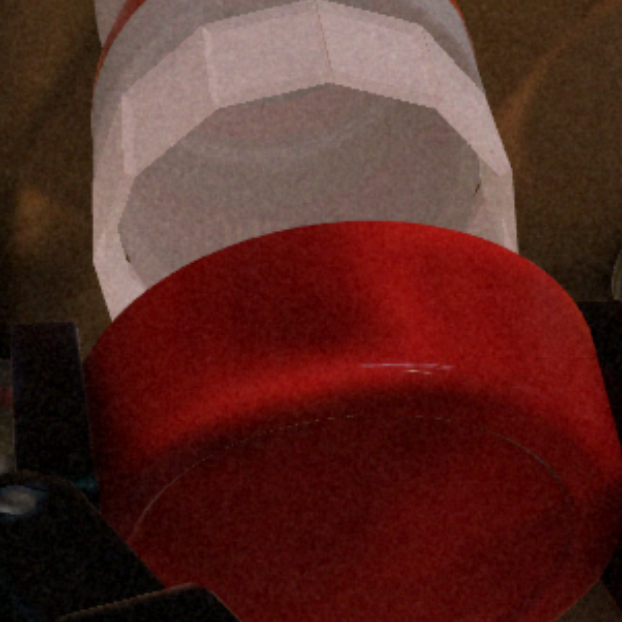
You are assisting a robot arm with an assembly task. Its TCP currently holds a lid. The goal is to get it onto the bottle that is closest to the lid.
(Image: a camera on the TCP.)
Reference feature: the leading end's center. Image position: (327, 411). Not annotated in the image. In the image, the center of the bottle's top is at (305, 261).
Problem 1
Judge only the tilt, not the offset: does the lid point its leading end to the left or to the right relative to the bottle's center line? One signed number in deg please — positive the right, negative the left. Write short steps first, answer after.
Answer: Leading end at (327, 411)
10 mm back along its center line: (337, 484)
If it were straight, that would be at (338, 476)
The difference has a component of 2.3 px to the left
At about 9.96 px/mm, that's 2.3 / 9.96 = 0.2 mm
Its rear end leans asin(0.2 / 10) = 1° that way, so its leading end points to the right
Answer: 1
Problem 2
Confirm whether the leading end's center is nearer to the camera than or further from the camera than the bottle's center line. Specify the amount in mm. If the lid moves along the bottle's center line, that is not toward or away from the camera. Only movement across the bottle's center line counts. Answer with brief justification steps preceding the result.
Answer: Leading end at (327, 411), bottle at (305, 261)
Gap along the axis ≈ 21.2 mm
Pushed straight on, it lands at (306, 288)
Its miss has a component of 26.8 px further from the camera
Scale that way ≈ 6.87 px/mm
Offset = 26.8 / 6.87 = 3.9 mm
Answer: 3.9 mm further
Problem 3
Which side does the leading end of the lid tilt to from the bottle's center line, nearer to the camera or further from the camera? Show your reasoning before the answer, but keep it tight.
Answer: Leading end at (327, 411)
10 mm back along its center line: (337, 484)
If it were straight, that would be at (338, 476)
The difference has a component of 7.9 px further from the camera
At about 6.85 px/mm, that's 7.9 / 6.85 = 1.2 mm
Its rear end leans asin(1.2 / 10) = 7° that way, so its leading end points nearer to the camera
Answer: Nearer
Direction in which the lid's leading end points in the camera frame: [0.01, -0.79, 0.62]
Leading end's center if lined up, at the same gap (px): (326, 383)
